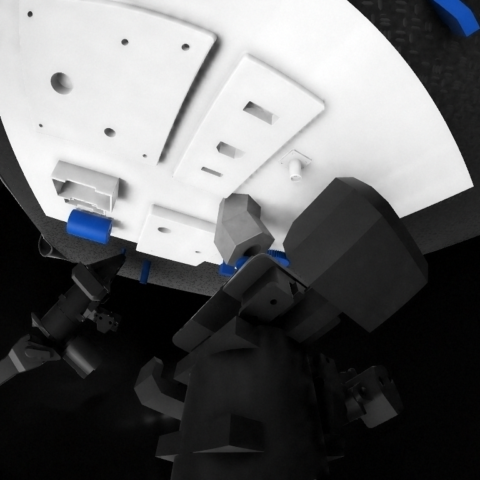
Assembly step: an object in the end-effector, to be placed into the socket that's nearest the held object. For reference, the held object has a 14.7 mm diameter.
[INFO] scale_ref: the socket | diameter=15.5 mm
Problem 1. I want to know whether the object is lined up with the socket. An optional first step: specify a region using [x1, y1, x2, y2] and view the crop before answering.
[170, 200, 270, 300]
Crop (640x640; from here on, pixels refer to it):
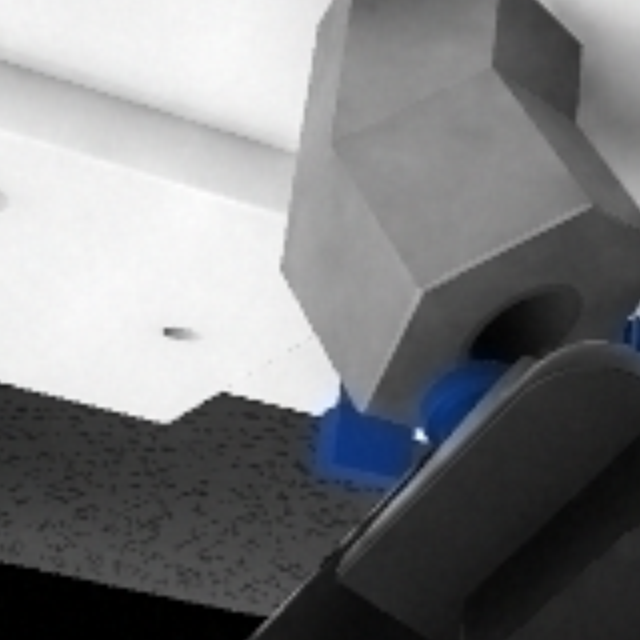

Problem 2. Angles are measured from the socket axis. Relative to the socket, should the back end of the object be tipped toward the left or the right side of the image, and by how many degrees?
Toward the right side, 6.7 degrees

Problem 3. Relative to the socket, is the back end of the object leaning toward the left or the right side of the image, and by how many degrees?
Toward the left side, 6.7 degrees

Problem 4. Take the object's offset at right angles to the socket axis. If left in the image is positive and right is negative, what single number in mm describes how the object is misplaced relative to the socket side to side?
+9.9 mm

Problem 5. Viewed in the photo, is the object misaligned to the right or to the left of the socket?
Left

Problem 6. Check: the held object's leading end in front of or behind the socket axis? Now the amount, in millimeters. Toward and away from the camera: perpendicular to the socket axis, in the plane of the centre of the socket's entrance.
in front, 4.7 mm

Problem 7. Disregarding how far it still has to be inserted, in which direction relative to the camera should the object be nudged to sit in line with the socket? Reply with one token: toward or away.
away

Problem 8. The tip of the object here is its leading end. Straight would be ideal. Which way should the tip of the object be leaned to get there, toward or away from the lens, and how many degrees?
Toward the lens, 15.4°

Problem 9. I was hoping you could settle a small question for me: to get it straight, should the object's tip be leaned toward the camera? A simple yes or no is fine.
Yes

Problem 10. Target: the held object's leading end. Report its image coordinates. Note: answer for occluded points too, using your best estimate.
(473, 401)

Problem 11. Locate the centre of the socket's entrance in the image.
(520, 333)

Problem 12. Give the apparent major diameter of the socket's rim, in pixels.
117 px

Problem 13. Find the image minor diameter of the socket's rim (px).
55 px

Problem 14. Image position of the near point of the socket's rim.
(506, 308)

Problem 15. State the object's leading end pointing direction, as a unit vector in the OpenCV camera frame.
[-0.27, -0.63, 0.73]

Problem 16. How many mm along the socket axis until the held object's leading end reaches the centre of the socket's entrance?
7.1 mm

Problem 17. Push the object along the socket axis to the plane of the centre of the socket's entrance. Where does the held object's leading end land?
(447, 359)
